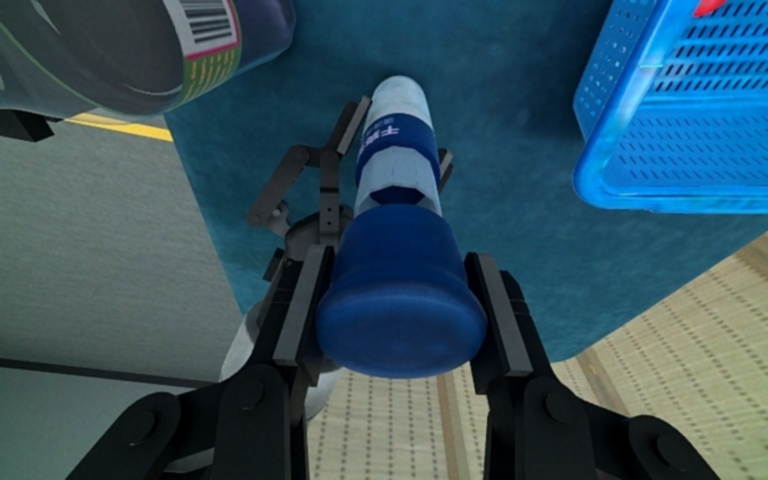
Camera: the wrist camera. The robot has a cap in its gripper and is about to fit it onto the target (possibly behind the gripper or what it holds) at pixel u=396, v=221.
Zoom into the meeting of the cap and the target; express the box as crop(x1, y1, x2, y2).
crop(280, 60, 590, 370)
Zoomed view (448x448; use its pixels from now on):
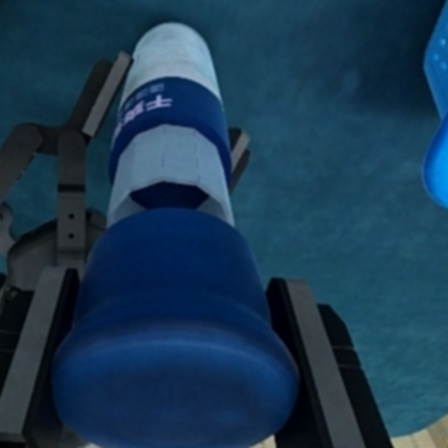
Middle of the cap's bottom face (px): [170, 278]
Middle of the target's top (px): [169, 233]
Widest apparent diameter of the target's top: 129 px
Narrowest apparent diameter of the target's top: 101 px
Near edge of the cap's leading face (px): [171, 207]
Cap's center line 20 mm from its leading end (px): [170, 339]
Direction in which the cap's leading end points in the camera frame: [0.03, -0.65, 0.76]
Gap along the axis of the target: 19 mm
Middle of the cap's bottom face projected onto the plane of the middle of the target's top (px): [170, 233]

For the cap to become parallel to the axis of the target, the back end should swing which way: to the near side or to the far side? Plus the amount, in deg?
1.7 degrees to the far side

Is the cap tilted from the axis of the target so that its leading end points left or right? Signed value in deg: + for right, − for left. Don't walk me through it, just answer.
-0.7

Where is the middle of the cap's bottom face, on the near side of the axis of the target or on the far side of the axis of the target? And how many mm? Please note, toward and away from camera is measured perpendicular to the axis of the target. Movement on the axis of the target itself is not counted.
0 mm
